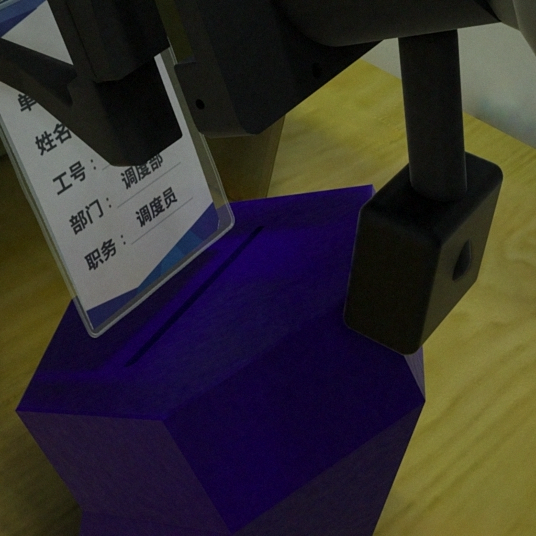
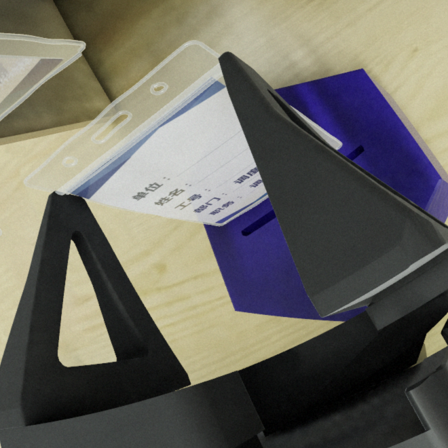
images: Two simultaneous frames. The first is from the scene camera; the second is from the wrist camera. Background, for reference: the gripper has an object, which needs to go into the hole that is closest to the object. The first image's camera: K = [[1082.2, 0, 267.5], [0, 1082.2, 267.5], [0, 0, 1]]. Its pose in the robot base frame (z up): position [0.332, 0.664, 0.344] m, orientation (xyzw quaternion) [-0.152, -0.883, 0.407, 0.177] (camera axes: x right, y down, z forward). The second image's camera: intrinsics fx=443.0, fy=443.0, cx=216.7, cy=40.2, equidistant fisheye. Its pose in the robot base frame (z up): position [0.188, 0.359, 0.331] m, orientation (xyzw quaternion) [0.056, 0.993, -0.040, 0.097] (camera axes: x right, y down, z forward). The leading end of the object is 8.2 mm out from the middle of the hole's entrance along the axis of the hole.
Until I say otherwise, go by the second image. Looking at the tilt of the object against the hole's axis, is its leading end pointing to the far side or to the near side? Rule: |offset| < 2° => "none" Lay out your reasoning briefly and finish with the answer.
If it were straight, the object would be seen about 34° from end-on
It's seen about 26° from end-on
Its rear end leans 34 - 26 = 8° to the near side, so its leading end points to the far side
Answer: Far side

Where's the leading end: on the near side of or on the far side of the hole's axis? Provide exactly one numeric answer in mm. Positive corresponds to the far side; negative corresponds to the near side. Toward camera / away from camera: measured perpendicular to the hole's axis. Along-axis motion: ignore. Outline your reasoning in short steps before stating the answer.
The second image: leading end at (280, 188), hole at (300, 195)
The first image: leading end at (169, 280), hole at (199, 291)
Let g be the gap along the axis, d the offset away from the second image's camera, and s the offset downward in the second image
s ≈ -0.5 mm
In the second image it looks 10.3 mm out along the axis: 0.52 g + 0.86 d = 10.3
In the first image it looks 8.2 mm out along the axis: 0.92 g + 0.06 d - 0.38 s = 8.2
Solving: g = 8.3 mm, d = 7.0 mm
Answer: 7.0

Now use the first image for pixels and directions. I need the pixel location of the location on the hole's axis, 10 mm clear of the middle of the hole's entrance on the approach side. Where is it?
(185, 267)

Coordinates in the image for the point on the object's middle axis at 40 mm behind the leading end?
(125, 170)

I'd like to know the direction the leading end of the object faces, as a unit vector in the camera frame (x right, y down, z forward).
[0.31, 0.87, 0.39]

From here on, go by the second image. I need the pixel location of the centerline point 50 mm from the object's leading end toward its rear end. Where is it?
(226, 170)

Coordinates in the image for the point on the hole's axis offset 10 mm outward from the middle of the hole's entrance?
(289, 192)

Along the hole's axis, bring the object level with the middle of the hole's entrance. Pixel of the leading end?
(289, 191)

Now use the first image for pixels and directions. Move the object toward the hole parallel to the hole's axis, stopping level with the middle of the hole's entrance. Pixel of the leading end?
(180, 300)

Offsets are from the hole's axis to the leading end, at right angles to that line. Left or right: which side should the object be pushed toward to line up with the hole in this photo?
right

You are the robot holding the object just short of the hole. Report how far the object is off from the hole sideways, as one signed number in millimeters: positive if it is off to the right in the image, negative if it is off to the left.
-6.9 mm
